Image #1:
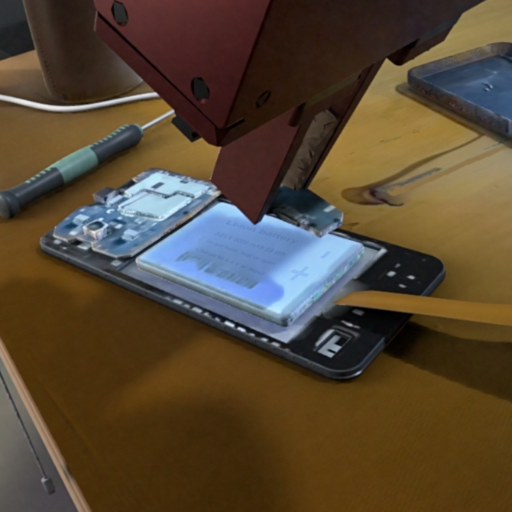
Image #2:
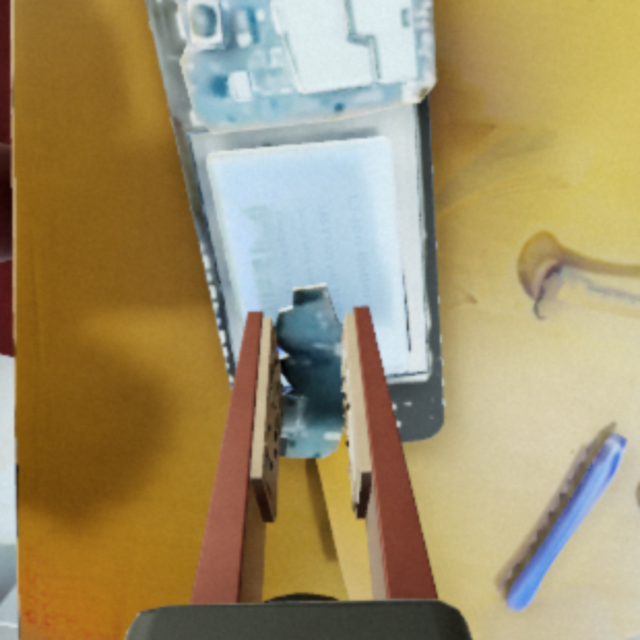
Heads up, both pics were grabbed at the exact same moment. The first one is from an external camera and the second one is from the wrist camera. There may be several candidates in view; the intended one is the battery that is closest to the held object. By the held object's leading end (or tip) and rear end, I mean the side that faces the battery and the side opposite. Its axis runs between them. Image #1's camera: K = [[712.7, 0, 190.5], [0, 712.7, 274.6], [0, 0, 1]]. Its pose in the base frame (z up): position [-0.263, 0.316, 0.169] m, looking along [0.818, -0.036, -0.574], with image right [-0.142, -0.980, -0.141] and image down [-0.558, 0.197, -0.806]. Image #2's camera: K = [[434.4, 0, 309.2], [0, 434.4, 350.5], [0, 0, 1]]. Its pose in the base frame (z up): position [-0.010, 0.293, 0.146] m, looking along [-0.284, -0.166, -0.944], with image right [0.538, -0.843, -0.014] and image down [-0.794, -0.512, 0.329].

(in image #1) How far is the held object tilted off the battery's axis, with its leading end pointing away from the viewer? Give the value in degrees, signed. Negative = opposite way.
0.6
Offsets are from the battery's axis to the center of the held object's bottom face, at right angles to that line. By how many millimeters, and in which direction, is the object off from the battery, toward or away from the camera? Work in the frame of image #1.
16.6 mm toward the camera
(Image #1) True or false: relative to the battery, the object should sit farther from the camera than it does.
True
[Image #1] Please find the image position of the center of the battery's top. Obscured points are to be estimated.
x=246, y=251
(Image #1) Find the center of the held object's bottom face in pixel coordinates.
x=283, y=204
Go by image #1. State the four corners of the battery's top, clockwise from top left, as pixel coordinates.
x=132, y=259, x=215, y=198, x=366, y=243, x=286, y=320
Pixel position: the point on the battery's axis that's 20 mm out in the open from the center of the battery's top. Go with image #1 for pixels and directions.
x=241, y=208
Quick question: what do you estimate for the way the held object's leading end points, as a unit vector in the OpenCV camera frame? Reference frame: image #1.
[0.12, 0.80, 0.58]
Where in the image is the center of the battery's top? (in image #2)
x=315, y=271
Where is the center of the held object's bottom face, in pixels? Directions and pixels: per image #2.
x=315, y=375
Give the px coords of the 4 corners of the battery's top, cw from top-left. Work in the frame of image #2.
x=202, y=153, x=392, y=122, x=411, y=372, x=253, y=393
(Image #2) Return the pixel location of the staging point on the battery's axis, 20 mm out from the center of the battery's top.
x=315, y=283
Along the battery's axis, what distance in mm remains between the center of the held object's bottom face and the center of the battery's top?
29.4 mm
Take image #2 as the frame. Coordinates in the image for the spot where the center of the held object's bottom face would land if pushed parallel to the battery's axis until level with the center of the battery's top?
x=315, y=341
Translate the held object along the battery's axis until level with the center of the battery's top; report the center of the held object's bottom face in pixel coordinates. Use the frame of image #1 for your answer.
x=288, y=271
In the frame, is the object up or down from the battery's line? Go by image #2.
It's down from the line in the frame.
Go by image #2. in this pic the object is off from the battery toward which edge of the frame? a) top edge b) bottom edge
b
